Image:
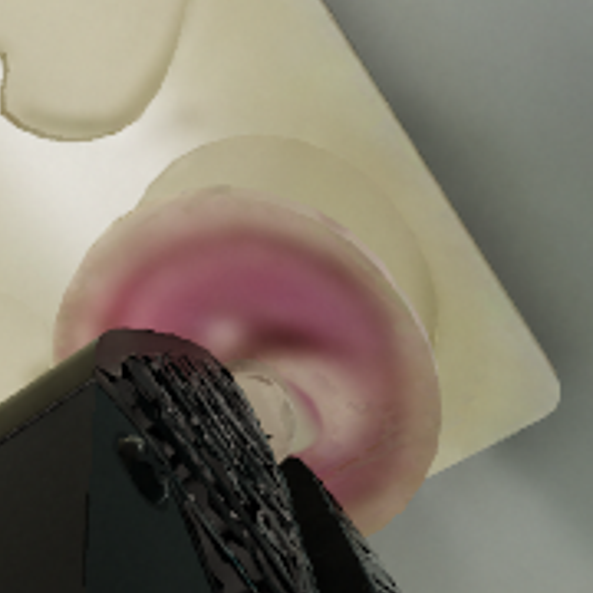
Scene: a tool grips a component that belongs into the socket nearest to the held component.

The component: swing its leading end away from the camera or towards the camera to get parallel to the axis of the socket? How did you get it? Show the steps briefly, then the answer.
If it were straight, the component would be seen about 22° from end-on
It's seen about 27° from end-on
Its tail end leans 27 - 22 = 5° away from the camera, so its leading end points towards the camera
So: away

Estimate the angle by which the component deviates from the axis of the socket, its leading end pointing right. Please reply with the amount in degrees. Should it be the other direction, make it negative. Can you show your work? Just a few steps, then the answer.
Leading end at x=252, y=373
10 mm back along its center line: x=244, y=416
If it were straight, that would be at x=242, y=409
The difference has a component of 3.6 px right
At about 9.75 px/mm, that's 3.6 / 9.75 = 0.4 mm
Its tail end leans asin(0.4 / 10) = 2° that way, so its leading end points left
So: -2

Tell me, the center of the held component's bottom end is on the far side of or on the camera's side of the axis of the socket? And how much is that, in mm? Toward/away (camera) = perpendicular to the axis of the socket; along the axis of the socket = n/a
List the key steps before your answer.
Leading end at x=252, y=373, socket at x=276, y=300
Gap along the axis ≈ 35.2 mm
Pushed straight in, it lands at x=279, y=274
Its miss has a component of 26.3 px towards the camera
Scale that way ≈ 7.19 px/mm
Offset = 26.3 / 7.19 = 3.7 mm
So: camera's side, 3.7 mm
